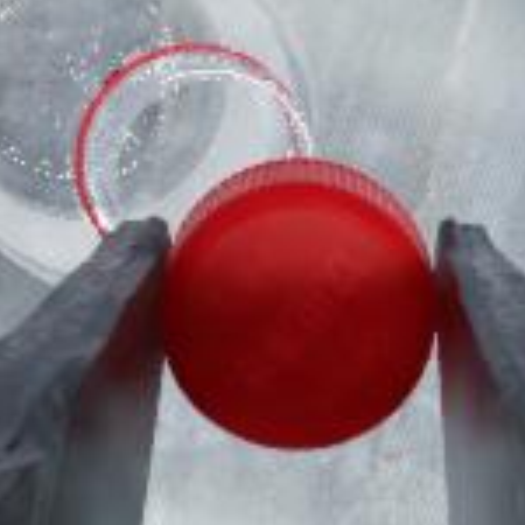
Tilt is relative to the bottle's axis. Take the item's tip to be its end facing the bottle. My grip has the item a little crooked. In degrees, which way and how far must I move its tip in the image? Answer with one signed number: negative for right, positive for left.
14°
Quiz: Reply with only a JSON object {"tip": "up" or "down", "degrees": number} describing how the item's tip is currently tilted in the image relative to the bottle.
{"tip": "up", "degrees": 4}
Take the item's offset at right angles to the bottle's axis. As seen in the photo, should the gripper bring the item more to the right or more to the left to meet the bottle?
It should bring it more to the left.
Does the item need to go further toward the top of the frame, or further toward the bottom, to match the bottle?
Further toward the top
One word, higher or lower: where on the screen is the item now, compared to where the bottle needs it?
lower
